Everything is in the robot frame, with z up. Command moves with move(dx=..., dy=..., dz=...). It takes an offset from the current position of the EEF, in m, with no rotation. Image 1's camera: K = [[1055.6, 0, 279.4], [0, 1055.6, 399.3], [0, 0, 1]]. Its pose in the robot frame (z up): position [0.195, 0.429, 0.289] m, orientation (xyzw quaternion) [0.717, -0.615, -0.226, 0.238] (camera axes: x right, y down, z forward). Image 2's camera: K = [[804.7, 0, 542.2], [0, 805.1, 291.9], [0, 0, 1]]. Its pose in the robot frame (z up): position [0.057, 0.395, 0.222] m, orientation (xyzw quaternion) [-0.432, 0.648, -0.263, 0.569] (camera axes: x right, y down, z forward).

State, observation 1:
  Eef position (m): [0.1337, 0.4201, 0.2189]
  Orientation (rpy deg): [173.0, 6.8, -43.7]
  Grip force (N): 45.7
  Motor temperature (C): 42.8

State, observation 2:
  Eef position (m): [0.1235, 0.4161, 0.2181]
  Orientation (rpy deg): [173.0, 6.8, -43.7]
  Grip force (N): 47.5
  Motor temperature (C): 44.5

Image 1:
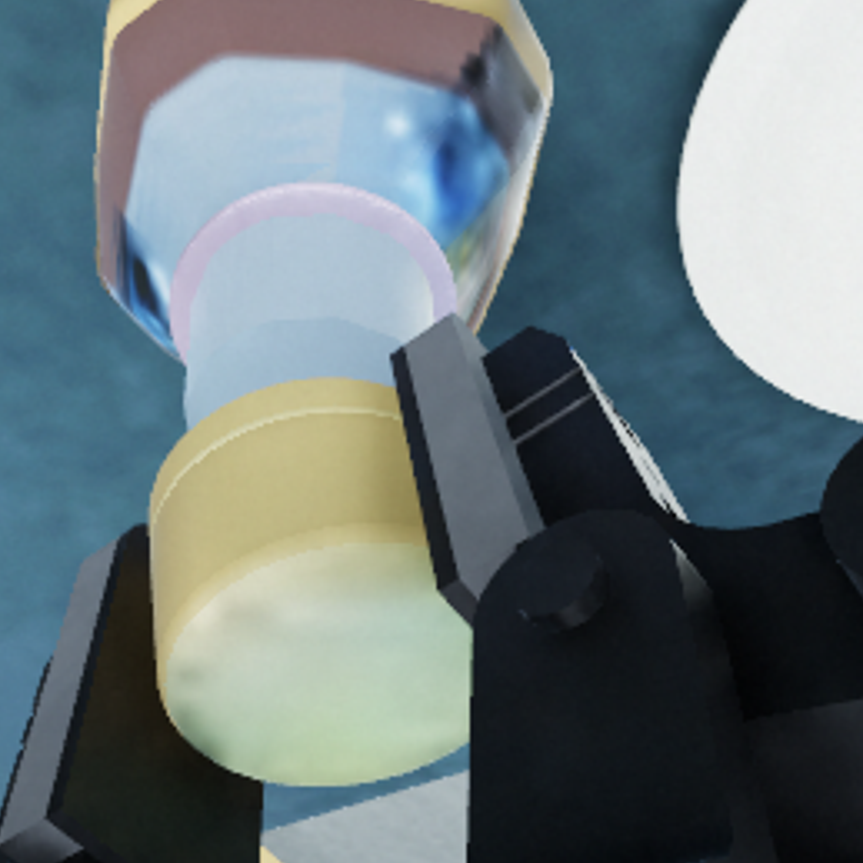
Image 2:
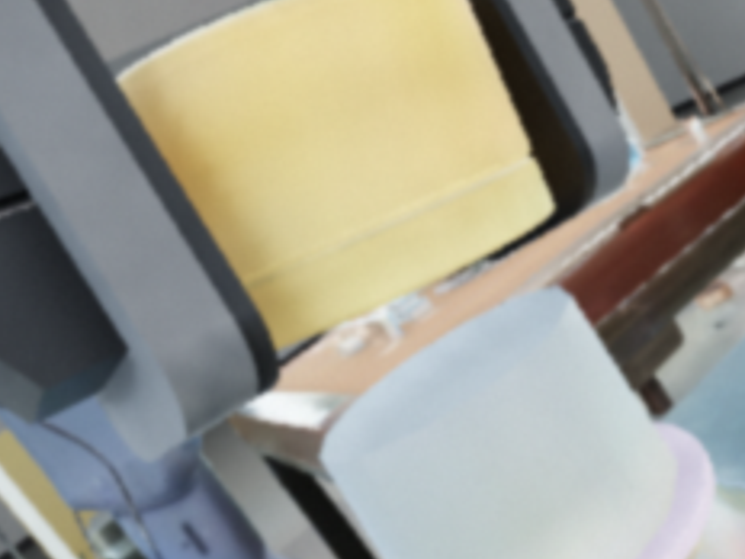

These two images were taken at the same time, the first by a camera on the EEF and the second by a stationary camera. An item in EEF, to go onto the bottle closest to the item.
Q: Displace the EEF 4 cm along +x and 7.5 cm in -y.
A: move(dx=0.0400, dy=-0.0750, dz=0.0000)
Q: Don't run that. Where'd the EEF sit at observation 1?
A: [0.1337, 0.4201, 0.2189]
